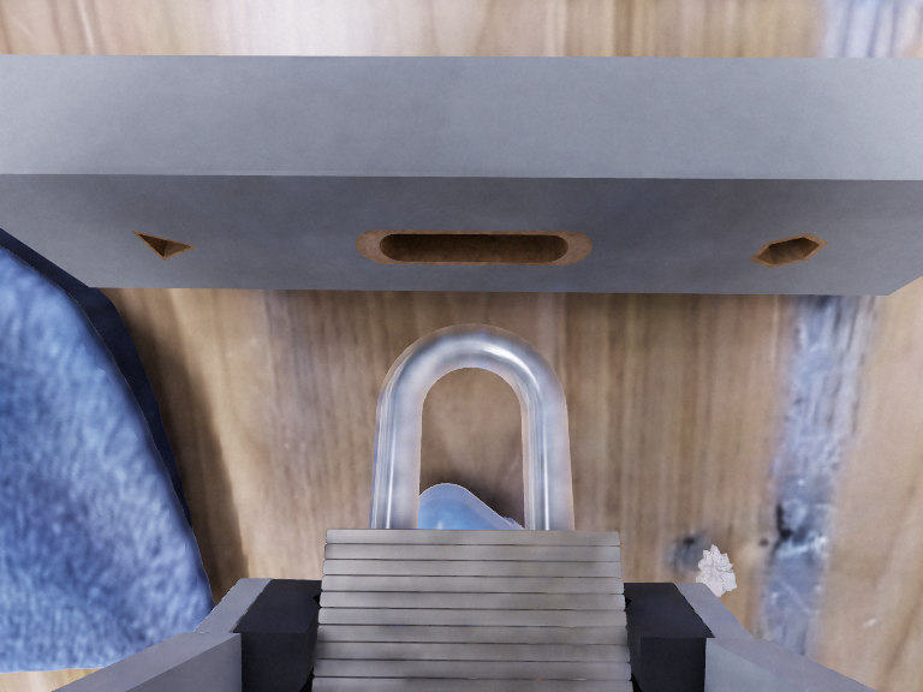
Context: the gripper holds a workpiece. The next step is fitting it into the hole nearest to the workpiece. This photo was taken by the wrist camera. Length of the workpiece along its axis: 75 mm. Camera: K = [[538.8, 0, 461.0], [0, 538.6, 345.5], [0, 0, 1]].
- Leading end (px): [471, 325]
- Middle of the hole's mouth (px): [473, 248]
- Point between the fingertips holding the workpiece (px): [470, 619]
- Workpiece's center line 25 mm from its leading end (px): [471, 461]
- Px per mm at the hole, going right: 5.3
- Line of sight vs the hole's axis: 60°
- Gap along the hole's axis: 14.4 mm
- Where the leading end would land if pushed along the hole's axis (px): [472, 256]
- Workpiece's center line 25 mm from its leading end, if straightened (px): [470, 461]
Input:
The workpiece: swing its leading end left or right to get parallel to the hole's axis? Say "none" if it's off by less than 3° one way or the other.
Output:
none
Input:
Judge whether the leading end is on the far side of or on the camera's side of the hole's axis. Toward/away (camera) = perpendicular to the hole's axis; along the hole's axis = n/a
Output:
Far side
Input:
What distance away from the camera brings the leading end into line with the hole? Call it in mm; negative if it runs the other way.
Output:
-2.9
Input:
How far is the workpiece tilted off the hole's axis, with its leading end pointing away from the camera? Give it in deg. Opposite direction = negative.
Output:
1
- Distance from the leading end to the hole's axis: 2.9 mm
